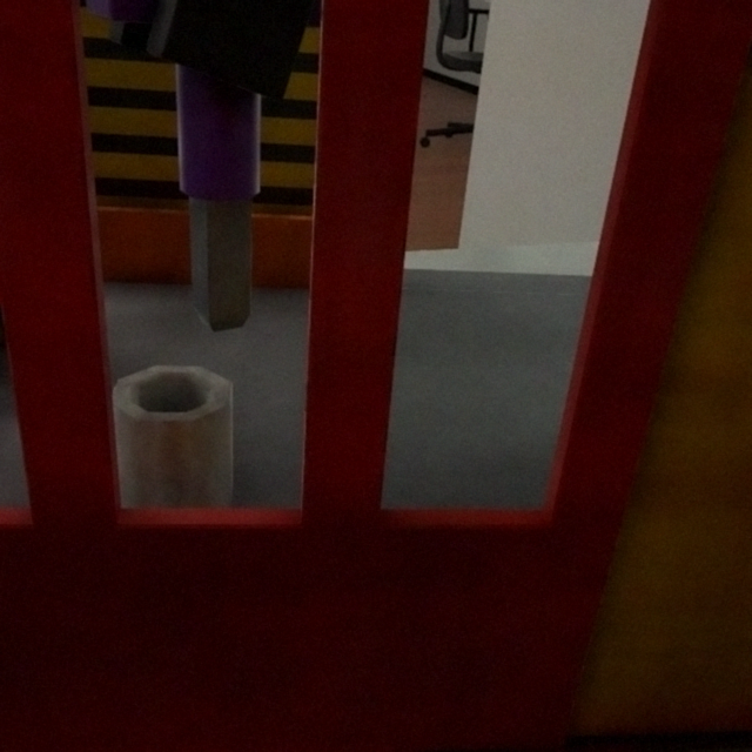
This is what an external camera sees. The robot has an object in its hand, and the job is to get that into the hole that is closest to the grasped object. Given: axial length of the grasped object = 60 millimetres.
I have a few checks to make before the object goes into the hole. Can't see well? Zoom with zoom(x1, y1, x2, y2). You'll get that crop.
zoom(80, 110, 450, 480)
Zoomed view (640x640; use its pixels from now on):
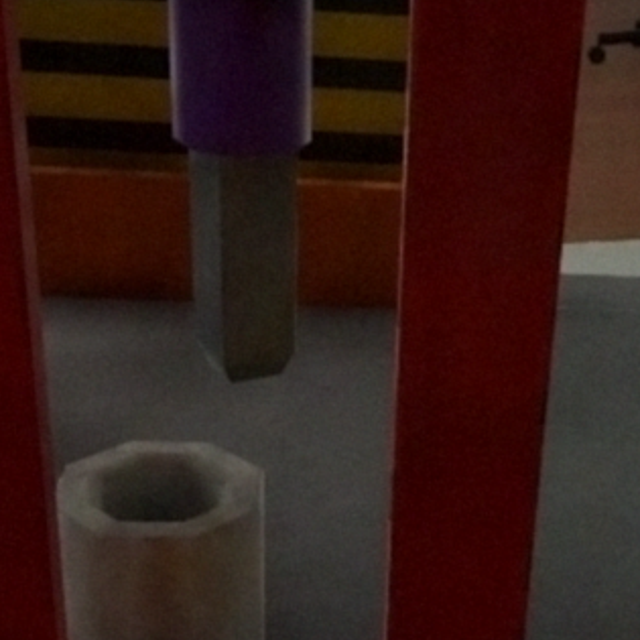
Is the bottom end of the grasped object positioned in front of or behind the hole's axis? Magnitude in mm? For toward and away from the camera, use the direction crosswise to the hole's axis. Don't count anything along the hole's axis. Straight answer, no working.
In front, 4.1 mm
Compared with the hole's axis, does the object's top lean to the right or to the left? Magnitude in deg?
Left, 0.1 degrees
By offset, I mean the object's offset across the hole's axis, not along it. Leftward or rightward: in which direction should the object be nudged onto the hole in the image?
Leftward
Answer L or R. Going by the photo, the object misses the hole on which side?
R
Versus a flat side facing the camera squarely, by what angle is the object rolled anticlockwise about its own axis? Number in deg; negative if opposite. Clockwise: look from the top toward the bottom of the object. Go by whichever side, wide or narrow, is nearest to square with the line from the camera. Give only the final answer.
+23.4
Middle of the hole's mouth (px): (159, 485)
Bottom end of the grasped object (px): (245, 370)
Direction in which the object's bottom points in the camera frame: [-0.07, 0.89, 0.45]
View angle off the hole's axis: 61.5 degrees
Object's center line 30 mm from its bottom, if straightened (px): (242, 78)
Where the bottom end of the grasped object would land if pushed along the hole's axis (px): (247, 501)
